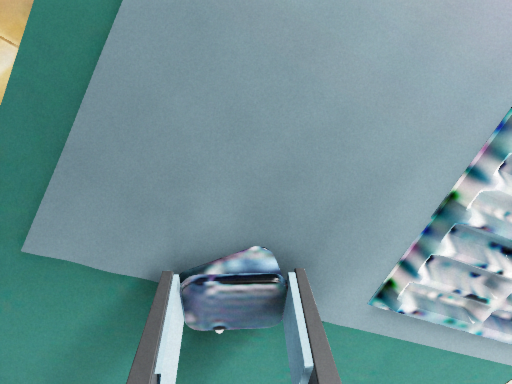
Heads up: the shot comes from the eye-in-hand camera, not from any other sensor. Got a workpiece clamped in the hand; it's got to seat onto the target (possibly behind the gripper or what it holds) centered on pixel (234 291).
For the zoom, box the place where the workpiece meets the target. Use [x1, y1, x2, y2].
[180, 200, 360, 380]
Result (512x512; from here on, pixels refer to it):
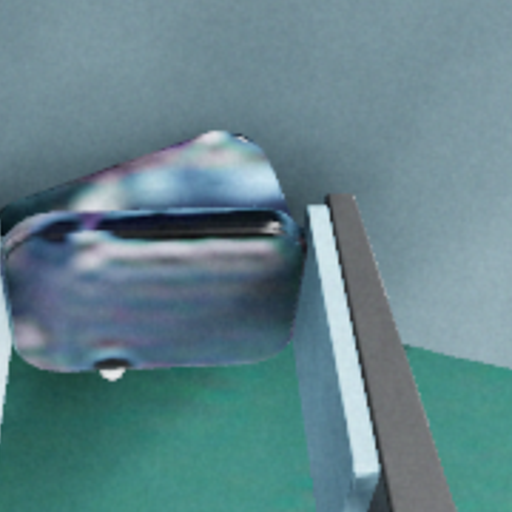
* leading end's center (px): (154, 281)
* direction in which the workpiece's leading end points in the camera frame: [-0.07, -0.59, 0.81]
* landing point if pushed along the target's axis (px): (154, 262)
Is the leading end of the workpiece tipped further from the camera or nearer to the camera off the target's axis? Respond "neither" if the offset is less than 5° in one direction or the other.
nearer
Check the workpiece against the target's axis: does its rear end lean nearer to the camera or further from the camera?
further
